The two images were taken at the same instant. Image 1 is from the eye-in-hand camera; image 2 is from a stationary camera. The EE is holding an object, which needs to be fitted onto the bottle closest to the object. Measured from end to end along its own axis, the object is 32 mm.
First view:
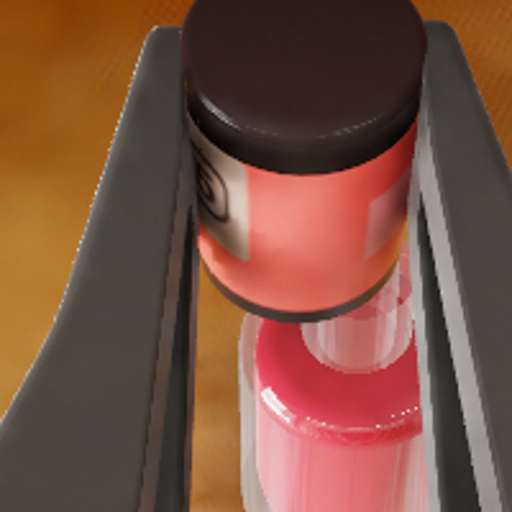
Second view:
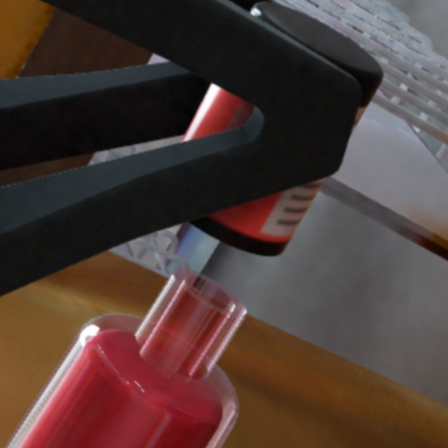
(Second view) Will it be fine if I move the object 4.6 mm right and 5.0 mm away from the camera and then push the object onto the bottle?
Not yet. That move goes the wrong way. Swing the object's top 3° right and 3° away from the camera, pivoting on its lower end. Move the object 4.6 mm right and 5.0 mm toward the camera. Then slide it straight on.
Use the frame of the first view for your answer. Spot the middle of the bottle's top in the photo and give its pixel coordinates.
(359,269)
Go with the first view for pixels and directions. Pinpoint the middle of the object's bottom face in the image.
(299,232)
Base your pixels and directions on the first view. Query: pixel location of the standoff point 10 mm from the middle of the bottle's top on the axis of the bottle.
(361,215)
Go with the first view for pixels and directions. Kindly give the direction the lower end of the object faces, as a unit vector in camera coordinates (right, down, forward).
[-0.08, 0.61, 0.79]
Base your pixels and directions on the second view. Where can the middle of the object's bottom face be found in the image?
(221,216)
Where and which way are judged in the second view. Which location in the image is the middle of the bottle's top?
(210,292)
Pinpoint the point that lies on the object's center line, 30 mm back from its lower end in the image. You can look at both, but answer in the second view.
(315,47)
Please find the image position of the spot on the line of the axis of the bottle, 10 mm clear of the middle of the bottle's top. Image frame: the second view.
(243,238)
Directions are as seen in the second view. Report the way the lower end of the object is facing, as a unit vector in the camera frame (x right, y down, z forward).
[-0.47, 0.83, 0.30]
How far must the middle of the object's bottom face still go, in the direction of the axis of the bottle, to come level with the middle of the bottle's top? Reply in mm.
9.7 mm
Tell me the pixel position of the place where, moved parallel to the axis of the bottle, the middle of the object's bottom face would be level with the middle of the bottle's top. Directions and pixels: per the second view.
(189,268)
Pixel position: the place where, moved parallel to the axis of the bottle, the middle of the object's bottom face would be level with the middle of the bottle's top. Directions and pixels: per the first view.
(300,284)
